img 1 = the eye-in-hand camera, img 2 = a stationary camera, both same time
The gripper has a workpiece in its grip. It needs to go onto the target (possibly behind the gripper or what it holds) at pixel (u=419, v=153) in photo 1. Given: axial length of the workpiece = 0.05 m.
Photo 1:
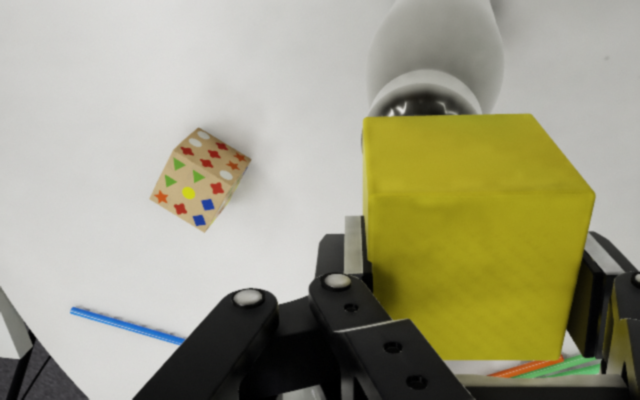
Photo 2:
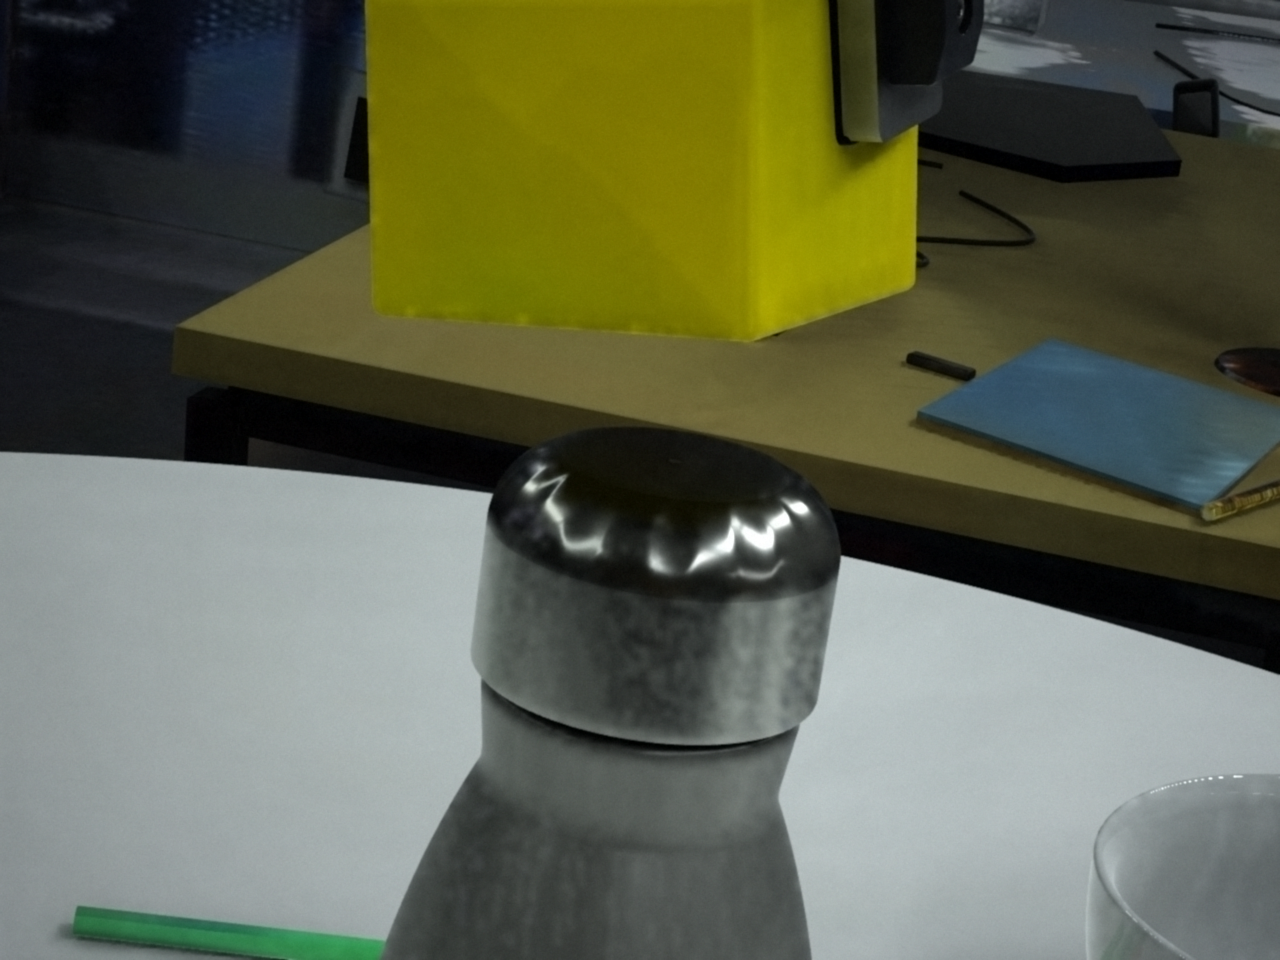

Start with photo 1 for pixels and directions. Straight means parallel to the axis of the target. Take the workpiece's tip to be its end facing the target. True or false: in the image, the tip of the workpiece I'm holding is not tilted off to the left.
False

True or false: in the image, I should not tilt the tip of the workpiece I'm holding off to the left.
True

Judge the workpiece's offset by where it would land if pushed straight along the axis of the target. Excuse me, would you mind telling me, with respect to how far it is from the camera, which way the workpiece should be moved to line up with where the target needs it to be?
Nearer the camera

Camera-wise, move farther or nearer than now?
Nearer

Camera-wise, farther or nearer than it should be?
Farther

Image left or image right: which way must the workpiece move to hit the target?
Image left
